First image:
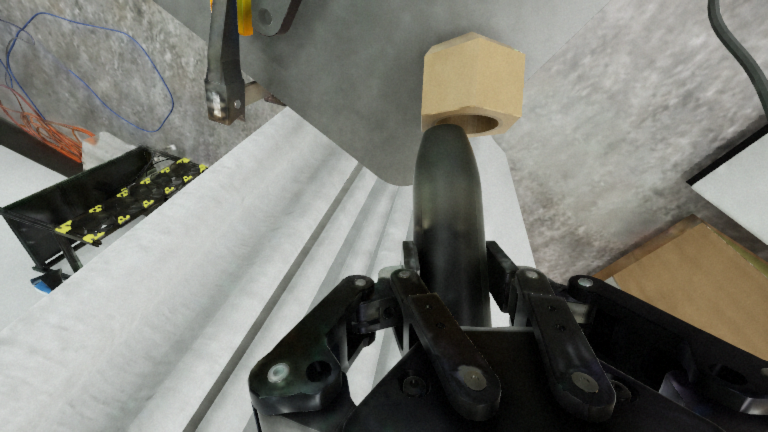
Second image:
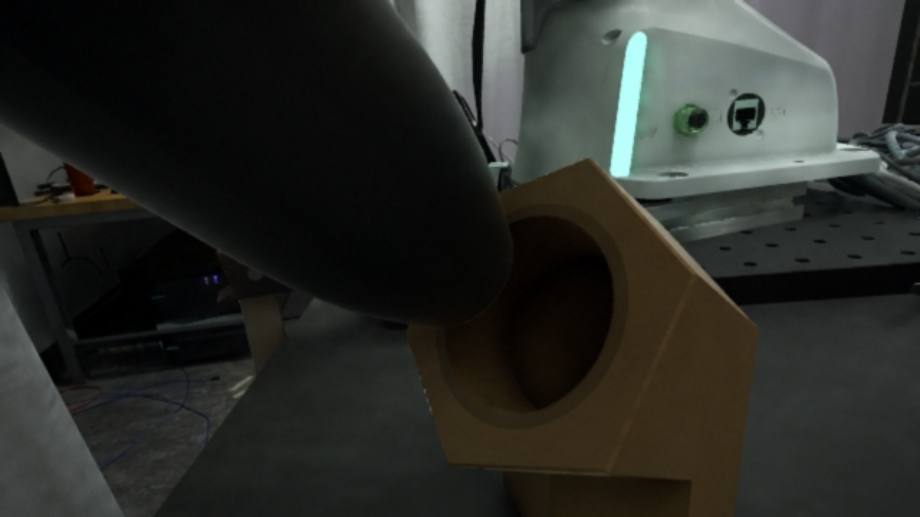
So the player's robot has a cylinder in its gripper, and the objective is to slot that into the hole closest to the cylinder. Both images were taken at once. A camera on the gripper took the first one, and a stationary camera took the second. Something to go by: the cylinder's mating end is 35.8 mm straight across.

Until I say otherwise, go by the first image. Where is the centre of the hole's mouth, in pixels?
[466, 125]
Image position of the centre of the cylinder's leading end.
[443, 132]
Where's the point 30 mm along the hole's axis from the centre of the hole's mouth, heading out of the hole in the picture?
[463, 175]
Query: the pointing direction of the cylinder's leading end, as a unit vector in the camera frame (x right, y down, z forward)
[0.00, -0.98, 0.21]
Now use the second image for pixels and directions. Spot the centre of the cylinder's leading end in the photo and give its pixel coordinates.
[458, 271]
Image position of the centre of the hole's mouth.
[518, 309]
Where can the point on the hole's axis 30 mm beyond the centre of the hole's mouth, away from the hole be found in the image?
[394, 253]
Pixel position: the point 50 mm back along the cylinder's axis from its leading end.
[250, 81]
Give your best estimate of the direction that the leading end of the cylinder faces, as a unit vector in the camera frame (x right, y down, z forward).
[0.51, 0.49, 0.71]
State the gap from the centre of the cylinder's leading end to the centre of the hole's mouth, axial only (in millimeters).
5 mm
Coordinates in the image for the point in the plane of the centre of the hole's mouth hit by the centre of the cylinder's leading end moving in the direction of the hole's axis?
[475, 279]
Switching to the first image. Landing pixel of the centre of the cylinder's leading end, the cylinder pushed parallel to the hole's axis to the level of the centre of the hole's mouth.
[443, 124]
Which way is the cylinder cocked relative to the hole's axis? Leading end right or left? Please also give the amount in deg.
Left, 6°
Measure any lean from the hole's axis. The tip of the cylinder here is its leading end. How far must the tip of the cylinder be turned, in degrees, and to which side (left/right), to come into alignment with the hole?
6 degrees, right
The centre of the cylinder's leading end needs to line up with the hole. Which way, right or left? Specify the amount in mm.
Right, 13 mm
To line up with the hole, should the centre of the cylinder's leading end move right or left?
Right
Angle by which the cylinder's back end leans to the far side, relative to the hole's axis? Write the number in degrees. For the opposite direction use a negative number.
-12
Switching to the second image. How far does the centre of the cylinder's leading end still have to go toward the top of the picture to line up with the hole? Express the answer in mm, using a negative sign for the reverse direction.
-2
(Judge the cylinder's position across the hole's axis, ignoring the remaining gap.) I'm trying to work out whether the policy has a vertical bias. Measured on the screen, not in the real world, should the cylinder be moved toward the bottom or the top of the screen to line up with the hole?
Bottom
